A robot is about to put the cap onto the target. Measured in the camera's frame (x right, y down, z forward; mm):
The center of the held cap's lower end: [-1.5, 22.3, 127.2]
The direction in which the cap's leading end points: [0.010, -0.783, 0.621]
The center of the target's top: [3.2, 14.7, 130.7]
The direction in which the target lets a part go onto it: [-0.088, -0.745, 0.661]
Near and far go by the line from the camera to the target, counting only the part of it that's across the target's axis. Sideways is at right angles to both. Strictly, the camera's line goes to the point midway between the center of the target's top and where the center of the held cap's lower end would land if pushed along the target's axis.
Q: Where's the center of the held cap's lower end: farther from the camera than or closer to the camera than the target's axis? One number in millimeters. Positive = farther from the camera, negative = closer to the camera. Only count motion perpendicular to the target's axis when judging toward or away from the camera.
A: 2.0

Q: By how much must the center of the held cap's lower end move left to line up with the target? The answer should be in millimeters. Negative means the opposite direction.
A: -5.4

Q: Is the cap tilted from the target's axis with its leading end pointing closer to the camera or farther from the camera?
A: closer

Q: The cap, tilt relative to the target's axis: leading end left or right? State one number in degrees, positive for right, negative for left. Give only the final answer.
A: 6
